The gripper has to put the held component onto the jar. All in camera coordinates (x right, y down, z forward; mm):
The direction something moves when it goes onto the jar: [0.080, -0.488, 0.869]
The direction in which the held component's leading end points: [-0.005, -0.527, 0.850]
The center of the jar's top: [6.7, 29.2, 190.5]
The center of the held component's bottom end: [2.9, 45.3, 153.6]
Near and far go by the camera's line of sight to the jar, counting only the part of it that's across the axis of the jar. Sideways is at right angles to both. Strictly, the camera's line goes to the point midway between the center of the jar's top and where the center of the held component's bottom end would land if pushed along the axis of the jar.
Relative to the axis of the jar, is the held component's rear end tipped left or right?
right

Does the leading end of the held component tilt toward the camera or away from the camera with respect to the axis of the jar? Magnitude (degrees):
2° toward

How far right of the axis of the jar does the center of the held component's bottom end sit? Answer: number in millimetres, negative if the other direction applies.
-0.8

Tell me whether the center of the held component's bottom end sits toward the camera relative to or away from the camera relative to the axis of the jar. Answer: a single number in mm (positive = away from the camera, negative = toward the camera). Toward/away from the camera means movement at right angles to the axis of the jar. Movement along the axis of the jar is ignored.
-4.0
